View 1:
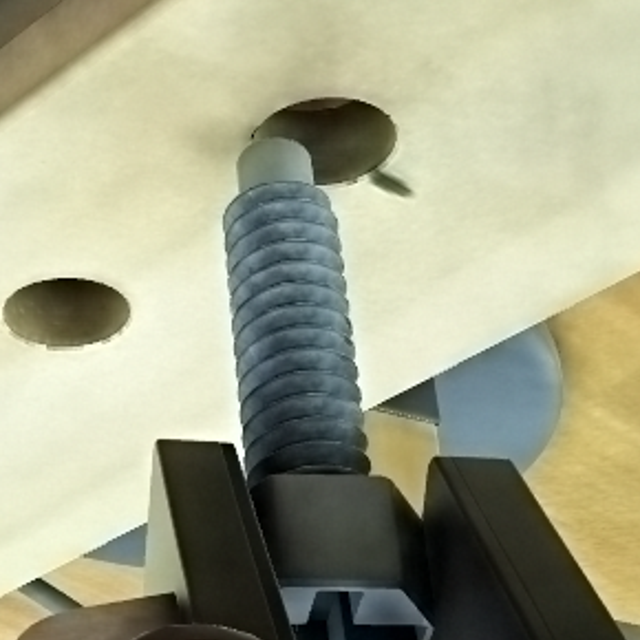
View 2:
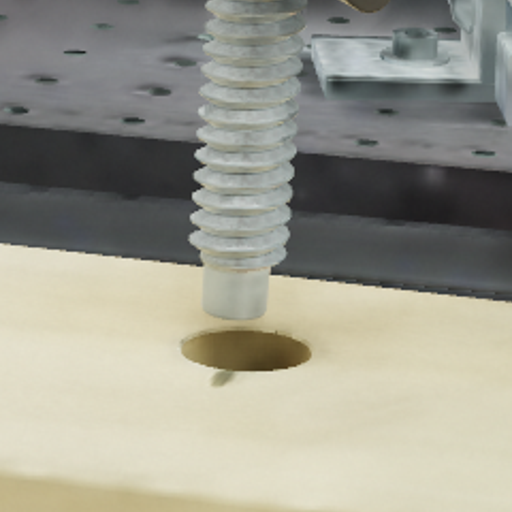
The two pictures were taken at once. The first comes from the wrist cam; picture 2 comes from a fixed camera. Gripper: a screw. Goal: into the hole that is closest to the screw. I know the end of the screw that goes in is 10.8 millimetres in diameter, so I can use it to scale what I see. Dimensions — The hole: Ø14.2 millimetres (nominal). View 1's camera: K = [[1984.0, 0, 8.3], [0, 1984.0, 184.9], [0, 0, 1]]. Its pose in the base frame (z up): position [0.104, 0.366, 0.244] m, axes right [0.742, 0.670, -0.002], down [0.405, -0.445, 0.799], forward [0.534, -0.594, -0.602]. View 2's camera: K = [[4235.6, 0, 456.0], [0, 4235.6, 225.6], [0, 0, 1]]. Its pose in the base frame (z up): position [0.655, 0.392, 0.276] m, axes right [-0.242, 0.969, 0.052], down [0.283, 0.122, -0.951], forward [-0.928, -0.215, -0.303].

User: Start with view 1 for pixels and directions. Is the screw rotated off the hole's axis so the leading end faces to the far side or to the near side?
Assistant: Far side
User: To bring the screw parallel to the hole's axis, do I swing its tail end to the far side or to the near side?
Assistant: Far side
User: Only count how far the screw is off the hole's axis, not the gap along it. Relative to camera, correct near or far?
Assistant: Far
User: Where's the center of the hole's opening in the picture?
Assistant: [324, 144]
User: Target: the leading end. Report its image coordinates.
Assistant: [272, 158]
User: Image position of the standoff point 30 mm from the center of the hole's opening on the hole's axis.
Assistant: [354, 404]
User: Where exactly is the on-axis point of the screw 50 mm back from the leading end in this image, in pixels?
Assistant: [324, 620]
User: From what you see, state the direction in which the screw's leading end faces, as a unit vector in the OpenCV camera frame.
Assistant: [0.00, -0.78, 0.63]
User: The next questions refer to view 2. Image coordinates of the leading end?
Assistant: [233, 312]
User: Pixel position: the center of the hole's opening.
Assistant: [246, 349]
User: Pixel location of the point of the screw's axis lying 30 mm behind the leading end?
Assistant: [253, 51]
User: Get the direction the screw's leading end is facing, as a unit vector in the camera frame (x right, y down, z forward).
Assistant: [-0.09, 0.95, 0.29]
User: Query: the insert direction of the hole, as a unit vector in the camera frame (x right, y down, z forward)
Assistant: [-0.05, 0.95, 0.30]
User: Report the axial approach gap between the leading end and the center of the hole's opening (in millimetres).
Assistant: 2.5 mm
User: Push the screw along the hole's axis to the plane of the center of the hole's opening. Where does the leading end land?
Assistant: [232, 333]
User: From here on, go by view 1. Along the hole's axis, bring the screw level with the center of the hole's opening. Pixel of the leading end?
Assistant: [270, 139]
